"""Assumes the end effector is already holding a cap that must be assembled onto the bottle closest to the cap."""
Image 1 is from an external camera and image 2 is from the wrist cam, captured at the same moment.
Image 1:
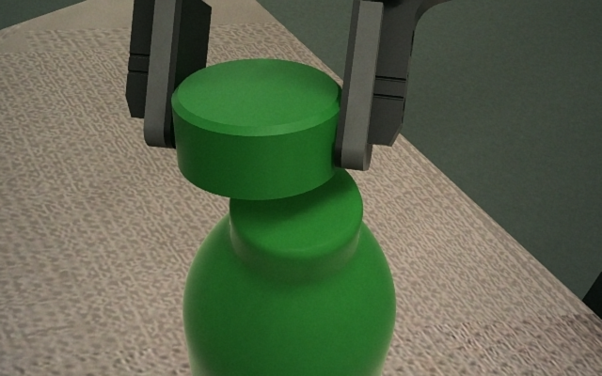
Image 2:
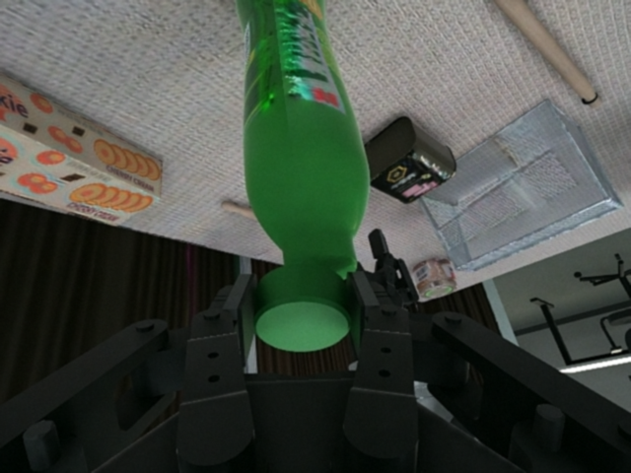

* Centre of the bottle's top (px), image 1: (296, 198)
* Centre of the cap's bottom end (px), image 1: (260, 155)
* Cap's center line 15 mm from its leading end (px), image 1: (258, 99)
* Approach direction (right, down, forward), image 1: [-0.05, 0.64, 0.77]
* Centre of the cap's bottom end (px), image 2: (302, 293)
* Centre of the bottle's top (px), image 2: (321, 273)
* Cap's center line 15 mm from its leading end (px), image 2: (302, 323)
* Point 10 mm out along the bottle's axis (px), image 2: (325, 293)
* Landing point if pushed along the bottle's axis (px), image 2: (299, 272)
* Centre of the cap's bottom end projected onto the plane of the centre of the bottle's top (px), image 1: (259, 181)
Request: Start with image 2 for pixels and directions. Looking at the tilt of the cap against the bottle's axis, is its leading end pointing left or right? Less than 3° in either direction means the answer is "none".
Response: Right
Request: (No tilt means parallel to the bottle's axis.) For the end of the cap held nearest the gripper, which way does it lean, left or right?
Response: left
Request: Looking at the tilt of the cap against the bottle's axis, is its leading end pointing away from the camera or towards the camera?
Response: Away
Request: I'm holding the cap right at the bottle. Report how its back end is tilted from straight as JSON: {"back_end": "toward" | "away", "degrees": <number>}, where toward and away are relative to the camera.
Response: {"back_end": "toward", "degrees": 17}
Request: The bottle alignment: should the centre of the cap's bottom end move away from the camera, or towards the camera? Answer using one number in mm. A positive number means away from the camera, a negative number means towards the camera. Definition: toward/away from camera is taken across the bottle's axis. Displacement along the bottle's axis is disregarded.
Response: +3.9
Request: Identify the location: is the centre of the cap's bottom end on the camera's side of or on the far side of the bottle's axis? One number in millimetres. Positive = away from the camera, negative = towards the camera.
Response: -3.9
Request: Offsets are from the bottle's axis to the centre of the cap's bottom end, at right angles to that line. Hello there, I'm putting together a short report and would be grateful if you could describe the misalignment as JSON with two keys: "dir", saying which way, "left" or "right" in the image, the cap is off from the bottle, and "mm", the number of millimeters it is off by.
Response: {"dir": "left", "mm": 10.1}
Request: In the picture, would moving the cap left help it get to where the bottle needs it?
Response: No
